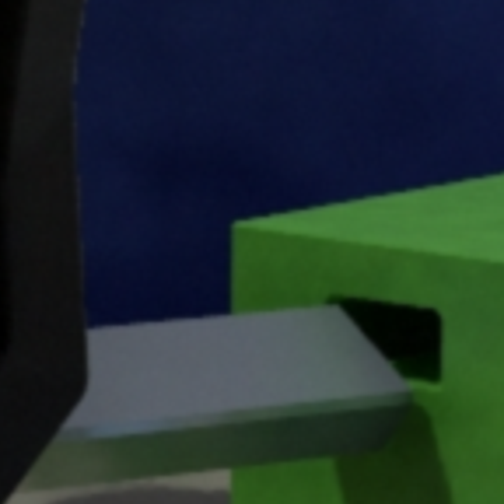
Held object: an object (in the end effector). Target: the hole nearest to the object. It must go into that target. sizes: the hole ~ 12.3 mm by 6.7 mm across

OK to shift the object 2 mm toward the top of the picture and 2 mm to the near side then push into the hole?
Not yet. Swing the object's back end 3 deg toward the bottom of the picture, pivoting on its leading end. Roll it 36 deg counterclockwise, as seen from its back end. Then make that move, and push it straight in.
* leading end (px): (357, 375)
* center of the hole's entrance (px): (382, 342)
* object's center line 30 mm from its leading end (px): (113, 400)
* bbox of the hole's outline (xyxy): [323, 293, 442, 392]
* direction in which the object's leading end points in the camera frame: [0.64, -0.08, 0.76]
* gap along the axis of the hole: 1 mm
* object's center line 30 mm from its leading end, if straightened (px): (114, 424)
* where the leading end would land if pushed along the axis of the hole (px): (366, 373)
